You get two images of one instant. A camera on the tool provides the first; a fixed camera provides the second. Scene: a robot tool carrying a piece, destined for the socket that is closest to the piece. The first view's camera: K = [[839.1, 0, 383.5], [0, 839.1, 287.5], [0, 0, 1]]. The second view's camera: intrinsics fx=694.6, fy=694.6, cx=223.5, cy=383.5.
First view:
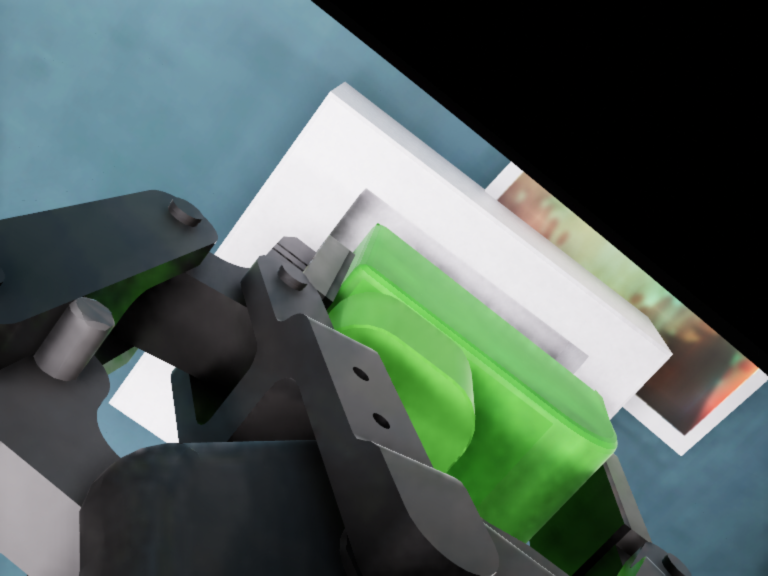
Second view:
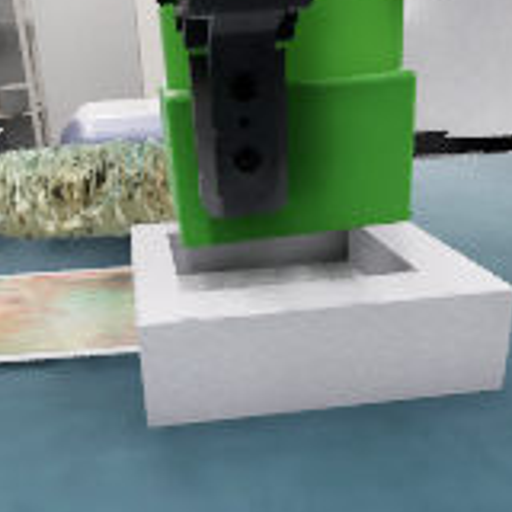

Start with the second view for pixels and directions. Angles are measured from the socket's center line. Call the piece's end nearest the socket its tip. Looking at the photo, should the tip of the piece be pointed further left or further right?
It should be pointed further left.
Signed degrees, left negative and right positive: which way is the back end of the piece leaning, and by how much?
-2°
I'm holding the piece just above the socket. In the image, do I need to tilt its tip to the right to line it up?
No
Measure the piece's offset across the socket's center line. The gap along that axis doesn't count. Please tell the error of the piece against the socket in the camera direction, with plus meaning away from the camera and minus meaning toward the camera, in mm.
+4.3 mm
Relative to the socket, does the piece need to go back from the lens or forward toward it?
Forward toward the lens, 4.3 mm.
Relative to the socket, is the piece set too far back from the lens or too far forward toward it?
Too far back from the lens, 4.3 mm.
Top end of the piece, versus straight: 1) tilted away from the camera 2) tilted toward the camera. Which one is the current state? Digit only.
2
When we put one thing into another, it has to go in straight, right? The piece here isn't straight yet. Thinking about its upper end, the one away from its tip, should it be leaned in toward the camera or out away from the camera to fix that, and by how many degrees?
Out away from the camera, 2 degrees.
